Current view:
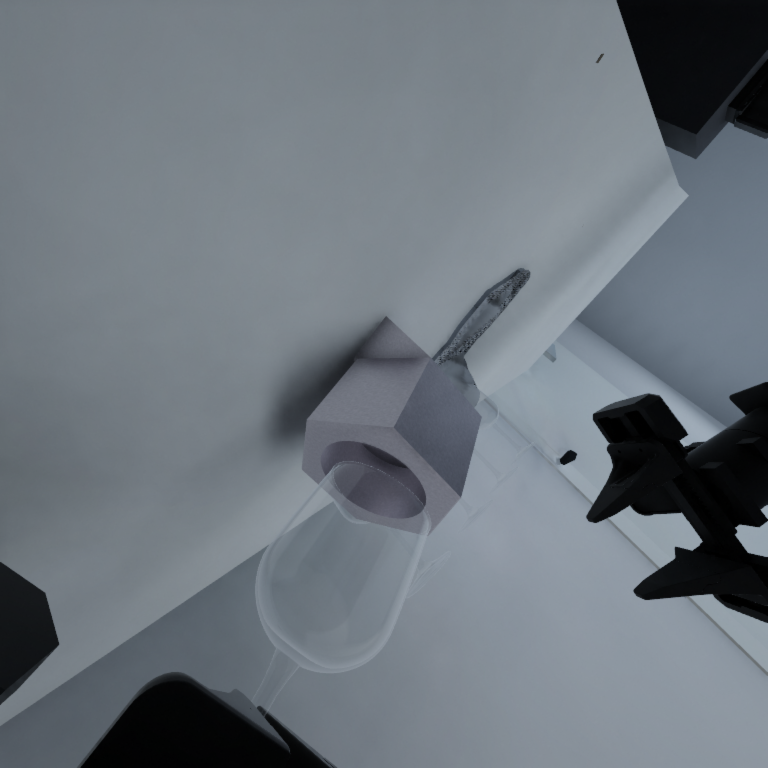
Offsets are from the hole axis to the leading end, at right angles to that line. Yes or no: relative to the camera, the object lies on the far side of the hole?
No
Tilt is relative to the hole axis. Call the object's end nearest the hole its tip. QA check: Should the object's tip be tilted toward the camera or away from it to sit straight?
The tip should be tilted 5° away from the camera.
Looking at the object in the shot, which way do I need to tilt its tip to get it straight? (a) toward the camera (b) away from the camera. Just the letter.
b
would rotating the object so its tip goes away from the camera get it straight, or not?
yes
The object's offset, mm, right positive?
7 mm
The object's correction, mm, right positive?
-7 mm
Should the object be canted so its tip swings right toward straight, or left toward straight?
Left
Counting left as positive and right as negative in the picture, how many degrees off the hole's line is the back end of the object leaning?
5°
